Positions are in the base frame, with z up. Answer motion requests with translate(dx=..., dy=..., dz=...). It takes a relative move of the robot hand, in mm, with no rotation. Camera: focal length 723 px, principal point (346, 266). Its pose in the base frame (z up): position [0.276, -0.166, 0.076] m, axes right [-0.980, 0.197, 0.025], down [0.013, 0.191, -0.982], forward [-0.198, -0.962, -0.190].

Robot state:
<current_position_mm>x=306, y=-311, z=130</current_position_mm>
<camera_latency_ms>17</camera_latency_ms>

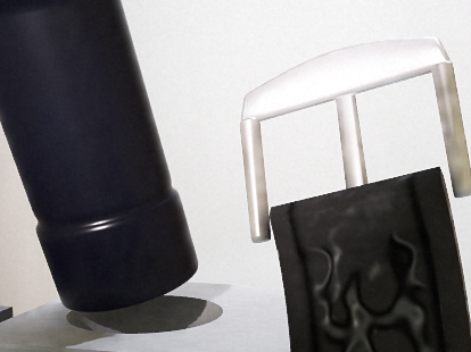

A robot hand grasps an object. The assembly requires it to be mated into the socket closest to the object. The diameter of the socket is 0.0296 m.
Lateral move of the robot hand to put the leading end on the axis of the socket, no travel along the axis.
translate(dx=-3, dy=6, dz=0)
